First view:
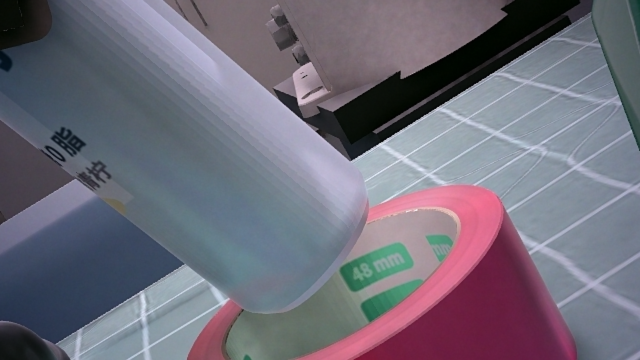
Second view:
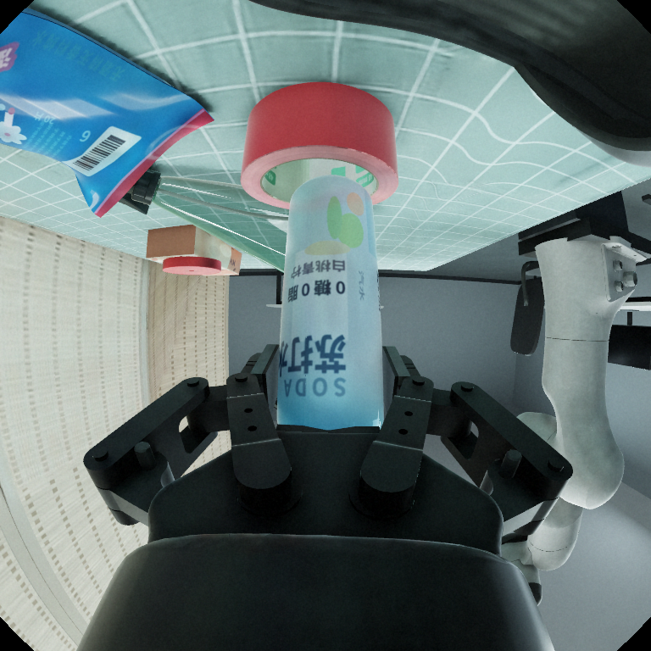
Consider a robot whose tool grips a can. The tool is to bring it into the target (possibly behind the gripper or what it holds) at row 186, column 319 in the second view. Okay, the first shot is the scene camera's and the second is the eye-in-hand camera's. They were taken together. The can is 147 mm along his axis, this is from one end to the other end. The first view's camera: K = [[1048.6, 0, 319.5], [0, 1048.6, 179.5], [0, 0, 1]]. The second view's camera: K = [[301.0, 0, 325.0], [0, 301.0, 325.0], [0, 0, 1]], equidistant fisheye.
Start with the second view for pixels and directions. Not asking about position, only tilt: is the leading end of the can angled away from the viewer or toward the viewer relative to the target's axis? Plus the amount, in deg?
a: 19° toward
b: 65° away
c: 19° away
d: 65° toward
c
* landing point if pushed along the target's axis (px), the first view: [332, 275]
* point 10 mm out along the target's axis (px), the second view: [319, 200]
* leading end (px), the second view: [331, 197]
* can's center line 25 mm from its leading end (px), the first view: [253, 199]
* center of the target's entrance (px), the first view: [338, 282]
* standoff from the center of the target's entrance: 7.7 mm
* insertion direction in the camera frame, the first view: [0.49, 0.84, 0.25]
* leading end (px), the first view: [319, 253]
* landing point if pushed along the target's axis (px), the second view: [331, 186]
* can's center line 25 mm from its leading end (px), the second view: [331, 228]
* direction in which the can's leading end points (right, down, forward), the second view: [0.01, -0.96, 0.29]
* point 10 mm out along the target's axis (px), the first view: [321, 252]
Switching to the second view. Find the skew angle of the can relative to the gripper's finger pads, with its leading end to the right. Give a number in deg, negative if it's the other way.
-1
